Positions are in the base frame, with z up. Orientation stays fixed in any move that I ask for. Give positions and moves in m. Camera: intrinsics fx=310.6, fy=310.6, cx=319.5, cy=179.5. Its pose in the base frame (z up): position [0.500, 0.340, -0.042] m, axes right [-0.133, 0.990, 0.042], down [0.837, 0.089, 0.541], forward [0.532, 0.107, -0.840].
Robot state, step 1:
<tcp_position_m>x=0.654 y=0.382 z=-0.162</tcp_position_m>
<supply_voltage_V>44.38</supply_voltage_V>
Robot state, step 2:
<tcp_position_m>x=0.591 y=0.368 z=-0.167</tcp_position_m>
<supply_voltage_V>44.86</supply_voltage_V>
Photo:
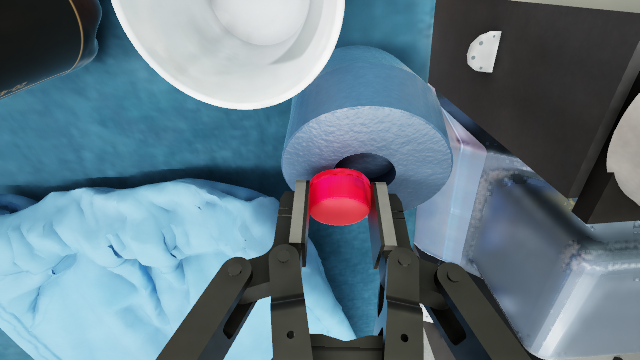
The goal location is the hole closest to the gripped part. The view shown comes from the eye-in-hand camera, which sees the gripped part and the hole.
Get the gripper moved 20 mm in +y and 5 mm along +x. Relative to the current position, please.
x=0.005 y=0.020 z=0.000
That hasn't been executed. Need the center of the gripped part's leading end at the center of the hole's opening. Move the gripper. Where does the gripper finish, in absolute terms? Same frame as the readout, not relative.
x=0.585 y=0.381 z=-0.171
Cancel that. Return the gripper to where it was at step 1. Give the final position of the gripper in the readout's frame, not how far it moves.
x=0.654 y=0.382 z=-0.162
